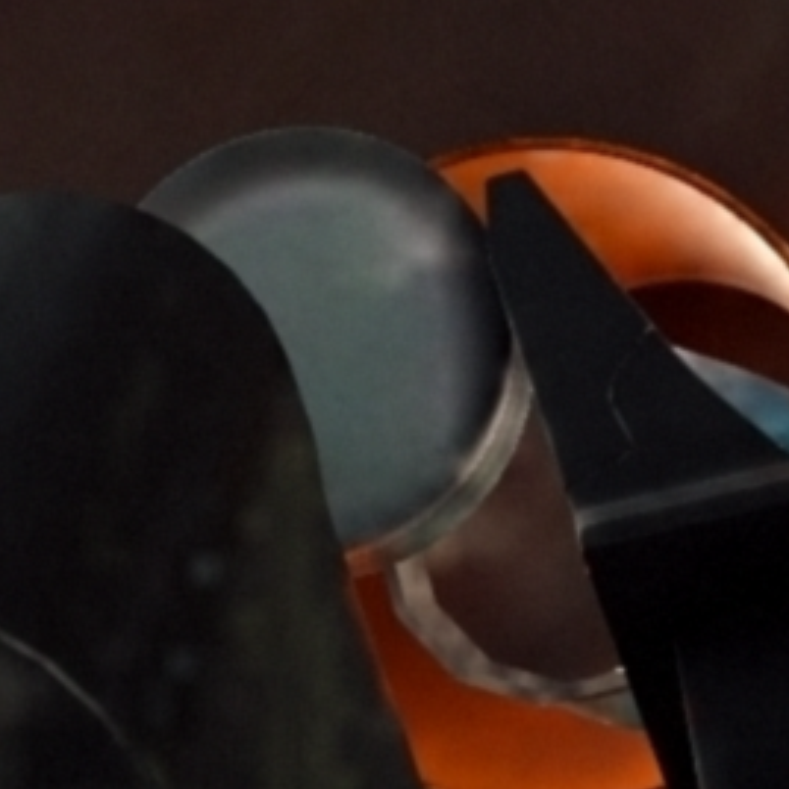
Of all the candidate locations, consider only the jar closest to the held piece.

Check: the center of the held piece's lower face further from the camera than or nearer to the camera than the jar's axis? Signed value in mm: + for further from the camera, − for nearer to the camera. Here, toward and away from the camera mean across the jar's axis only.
19
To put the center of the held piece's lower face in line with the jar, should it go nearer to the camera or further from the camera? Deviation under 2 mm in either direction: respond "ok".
nearer
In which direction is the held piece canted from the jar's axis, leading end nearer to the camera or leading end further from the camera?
further
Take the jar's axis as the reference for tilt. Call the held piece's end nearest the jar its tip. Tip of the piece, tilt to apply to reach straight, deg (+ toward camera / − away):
7°
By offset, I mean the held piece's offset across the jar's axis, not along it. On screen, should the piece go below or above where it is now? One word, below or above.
below
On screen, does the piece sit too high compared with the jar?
Yes
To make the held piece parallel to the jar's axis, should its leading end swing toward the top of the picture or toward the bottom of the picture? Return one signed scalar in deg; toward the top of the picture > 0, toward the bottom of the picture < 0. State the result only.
10
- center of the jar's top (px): [539, 525]
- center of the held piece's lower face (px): [322, 367]
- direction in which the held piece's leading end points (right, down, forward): [0.19, 0.26, 0.95]
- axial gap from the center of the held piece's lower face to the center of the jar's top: 13 mm
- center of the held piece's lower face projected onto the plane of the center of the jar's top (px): [370, 374]
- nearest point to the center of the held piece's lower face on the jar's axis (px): [500, 527]
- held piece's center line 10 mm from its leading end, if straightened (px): [281, 361]
